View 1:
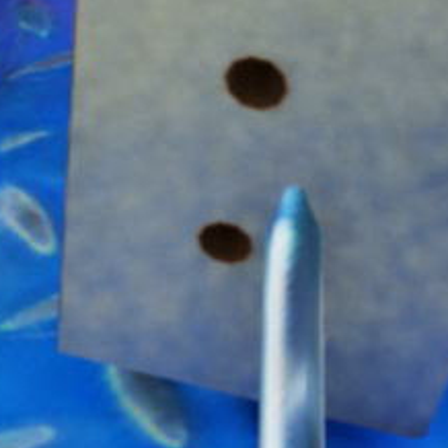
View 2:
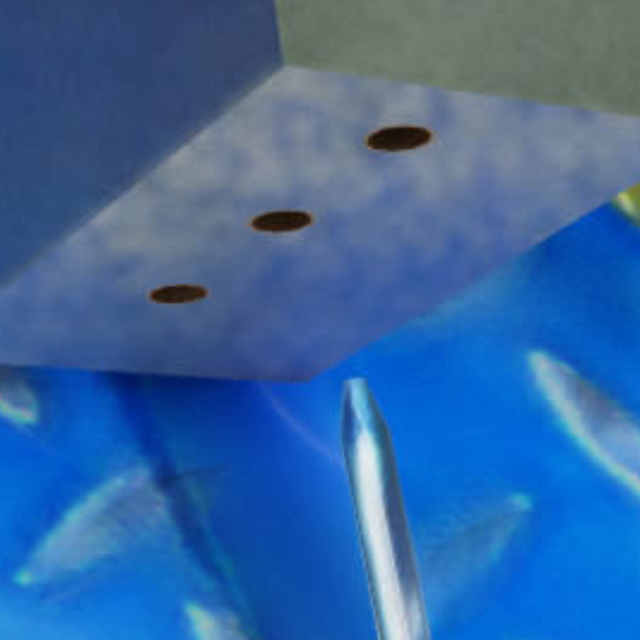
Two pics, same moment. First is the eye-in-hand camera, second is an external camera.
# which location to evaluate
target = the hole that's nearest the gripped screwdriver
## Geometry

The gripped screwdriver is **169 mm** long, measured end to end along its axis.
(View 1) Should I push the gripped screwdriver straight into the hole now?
Not yet. Swing the gripped screwdriver's back end 10° to the left and 7° toward the viewer, pivoting on its leading end. Shift the gripped screwdriver 7.4 mm to the left. Then push it straight in.
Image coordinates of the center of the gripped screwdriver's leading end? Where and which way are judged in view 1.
x=294, y=192
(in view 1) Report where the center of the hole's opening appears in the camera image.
x=256, y=83
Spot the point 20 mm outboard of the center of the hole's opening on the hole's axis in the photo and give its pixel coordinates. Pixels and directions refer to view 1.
x=224, y=180
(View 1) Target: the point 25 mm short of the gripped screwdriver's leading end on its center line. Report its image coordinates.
x=293, y=379
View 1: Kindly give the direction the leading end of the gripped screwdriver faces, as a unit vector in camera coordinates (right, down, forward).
[0.00, -0.83, 0.55]
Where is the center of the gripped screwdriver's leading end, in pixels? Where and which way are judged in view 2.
x=353, y=378
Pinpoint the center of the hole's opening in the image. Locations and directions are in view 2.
x=281, y=221
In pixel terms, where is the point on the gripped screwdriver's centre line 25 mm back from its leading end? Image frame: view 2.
x=397, y=595
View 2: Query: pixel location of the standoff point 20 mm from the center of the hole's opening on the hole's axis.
x=303, y=388
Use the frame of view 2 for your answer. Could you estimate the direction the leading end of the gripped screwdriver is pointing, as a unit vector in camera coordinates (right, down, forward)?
[-0.20, -0.98, 0.08]
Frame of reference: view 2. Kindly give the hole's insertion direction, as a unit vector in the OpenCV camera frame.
[-0.13, -0.95, 0.28]
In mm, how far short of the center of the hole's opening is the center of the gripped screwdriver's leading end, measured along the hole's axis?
18.2 mm
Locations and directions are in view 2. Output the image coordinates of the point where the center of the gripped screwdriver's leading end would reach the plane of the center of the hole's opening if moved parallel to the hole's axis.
x=333, y=229
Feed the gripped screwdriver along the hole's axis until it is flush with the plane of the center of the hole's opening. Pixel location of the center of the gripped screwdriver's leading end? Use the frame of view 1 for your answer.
x=315, y=104
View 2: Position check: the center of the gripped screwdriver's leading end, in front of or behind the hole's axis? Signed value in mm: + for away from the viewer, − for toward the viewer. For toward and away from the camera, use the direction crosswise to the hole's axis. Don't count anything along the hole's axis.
4.7
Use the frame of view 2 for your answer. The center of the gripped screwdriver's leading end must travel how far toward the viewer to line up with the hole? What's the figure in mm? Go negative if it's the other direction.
4.7
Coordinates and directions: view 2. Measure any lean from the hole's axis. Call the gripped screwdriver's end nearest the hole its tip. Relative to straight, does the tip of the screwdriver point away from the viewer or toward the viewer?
toward
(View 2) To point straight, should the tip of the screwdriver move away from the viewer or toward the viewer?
away
